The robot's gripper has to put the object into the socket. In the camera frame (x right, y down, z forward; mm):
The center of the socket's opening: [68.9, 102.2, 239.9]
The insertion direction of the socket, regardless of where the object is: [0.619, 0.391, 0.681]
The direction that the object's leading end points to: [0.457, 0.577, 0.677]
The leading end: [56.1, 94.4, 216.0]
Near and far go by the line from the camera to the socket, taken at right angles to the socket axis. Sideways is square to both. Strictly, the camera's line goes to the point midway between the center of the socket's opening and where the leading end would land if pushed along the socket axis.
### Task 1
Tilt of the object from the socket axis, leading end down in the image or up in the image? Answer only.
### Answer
down
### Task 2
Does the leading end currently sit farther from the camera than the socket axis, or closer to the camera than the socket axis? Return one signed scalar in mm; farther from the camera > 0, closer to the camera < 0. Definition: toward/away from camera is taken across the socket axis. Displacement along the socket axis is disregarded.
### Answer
-6.3
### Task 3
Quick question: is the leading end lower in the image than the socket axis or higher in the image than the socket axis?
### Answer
lower
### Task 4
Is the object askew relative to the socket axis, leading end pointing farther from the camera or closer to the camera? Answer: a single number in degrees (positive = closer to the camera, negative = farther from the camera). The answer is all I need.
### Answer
-8
